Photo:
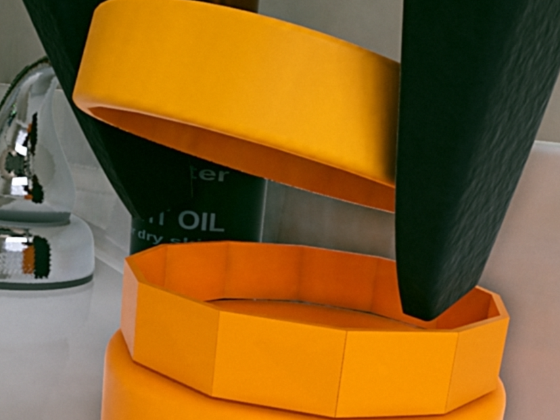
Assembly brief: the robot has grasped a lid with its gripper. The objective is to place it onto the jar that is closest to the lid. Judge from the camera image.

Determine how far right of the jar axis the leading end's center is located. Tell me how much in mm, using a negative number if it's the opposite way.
-9.9

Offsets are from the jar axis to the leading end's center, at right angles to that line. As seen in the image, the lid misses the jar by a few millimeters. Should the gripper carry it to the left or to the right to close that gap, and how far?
To the right, 9.9 mm

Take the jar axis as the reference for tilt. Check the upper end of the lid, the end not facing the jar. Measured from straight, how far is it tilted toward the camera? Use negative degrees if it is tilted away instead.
-8°

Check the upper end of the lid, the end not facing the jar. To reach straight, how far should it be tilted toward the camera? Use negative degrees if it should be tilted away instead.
8°

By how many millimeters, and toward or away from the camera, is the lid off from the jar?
9.7 mm away from the camera.

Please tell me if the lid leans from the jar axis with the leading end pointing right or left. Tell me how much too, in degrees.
left, 9°

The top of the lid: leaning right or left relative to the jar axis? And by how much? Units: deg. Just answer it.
right, 9°
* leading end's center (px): (277, 169)
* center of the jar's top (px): (319, 276)
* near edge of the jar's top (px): (322, 327)
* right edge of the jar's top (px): (503, 299)
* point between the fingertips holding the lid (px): (281, 234)
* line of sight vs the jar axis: 79°
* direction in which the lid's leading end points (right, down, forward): [-0.28, 0.96, 0.07]
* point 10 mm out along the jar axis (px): (326, 220)

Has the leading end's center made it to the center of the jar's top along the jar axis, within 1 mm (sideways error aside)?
no
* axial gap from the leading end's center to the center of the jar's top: 17.1 mm
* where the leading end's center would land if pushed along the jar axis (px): (266, 260)
